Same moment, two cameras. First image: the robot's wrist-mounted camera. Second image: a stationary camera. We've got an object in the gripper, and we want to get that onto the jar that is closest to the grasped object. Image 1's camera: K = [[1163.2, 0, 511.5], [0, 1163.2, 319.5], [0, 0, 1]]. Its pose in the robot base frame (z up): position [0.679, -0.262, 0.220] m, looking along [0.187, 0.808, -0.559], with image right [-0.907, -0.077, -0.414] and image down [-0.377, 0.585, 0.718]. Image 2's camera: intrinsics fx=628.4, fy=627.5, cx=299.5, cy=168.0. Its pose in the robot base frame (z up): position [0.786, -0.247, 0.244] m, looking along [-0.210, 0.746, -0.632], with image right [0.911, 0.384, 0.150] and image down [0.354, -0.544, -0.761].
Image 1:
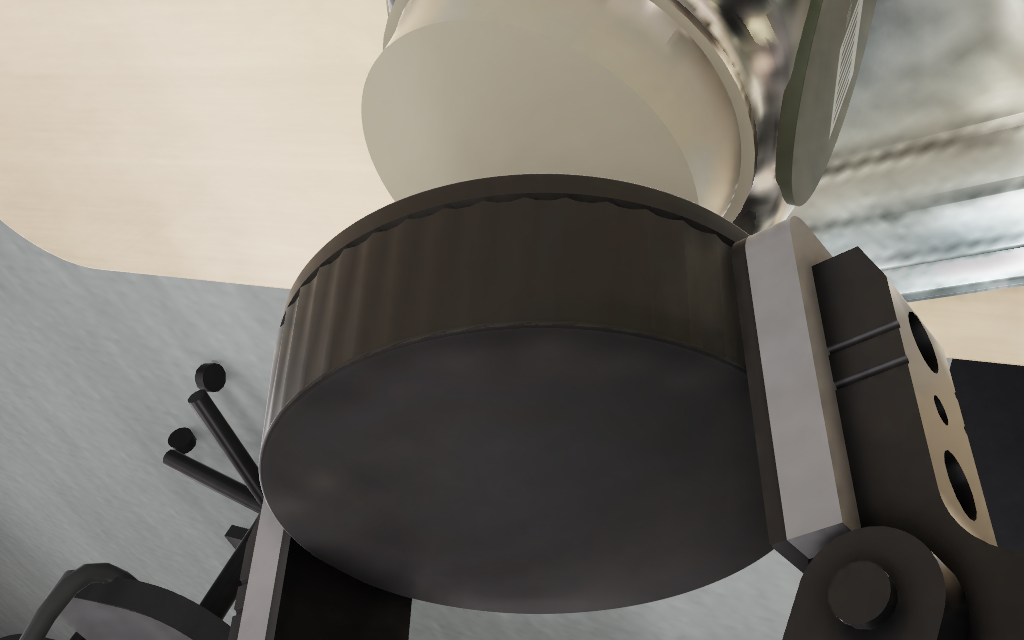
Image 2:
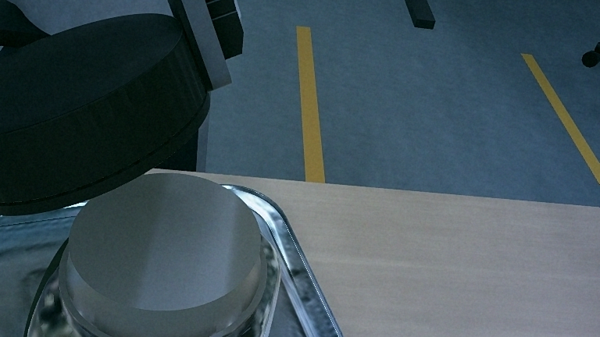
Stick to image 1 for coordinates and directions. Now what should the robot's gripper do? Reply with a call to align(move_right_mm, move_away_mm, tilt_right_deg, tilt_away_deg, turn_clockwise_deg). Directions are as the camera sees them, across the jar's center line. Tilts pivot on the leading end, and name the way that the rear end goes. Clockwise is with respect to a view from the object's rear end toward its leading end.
align(-14.2, 13.3, -22, 9, 0)
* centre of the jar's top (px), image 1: [523, 178]
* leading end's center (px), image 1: [540, 357]
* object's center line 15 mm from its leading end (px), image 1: [541, 462]
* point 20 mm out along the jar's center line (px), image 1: [465, 271]
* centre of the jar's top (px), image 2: [167, 234]
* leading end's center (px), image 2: [91, 136]
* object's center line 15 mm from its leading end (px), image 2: [64, 84]
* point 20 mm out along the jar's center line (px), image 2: [168, 183]
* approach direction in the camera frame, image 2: [-0.15, 0.76, 0.63]
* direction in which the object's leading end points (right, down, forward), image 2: [0.25, 0.81, 0.53]
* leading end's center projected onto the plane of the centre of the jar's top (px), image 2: [98, 232]
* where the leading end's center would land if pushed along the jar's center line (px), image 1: [639, 174]
